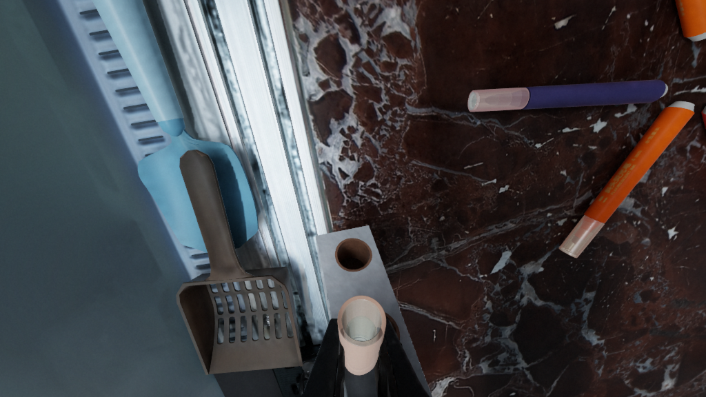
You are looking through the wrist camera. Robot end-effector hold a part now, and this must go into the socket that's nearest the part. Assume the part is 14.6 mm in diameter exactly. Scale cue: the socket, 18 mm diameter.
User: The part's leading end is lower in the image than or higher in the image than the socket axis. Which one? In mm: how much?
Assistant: Lower, 9.2 mm
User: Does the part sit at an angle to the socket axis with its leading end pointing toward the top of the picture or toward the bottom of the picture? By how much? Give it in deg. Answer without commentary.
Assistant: Down, 5.4°
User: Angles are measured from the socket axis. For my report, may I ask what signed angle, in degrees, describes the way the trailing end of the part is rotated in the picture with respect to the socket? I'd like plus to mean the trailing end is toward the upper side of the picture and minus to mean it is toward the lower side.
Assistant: +5.4°
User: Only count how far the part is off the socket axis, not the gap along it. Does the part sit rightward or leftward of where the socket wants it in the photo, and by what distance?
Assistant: Leftward, 8.4 mm
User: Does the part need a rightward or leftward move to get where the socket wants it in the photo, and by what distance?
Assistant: Rightward, 8.4 mm
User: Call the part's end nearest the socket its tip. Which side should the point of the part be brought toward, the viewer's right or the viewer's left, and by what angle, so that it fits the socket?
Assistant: The viewer's left, 2.9°
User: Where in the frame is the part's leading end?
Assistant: (360, 353)
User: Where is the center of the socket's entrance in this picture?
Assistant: (376, 333)
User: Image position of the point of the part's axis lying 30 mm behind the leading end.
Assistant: (361, 326)
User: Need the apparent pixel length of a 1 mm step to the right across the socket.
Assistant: 2.2
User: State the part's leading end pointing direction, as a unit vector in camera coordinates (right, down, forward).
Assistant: [0.01, 0.72, 0.69]
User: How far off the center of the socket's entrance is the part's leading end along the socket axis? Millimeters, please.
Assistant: Hard to tell when looking along the axis: probably 1 to 14 mm. A side view would help.
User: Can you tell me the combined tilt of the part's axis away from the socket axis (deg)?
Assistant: 6.1°
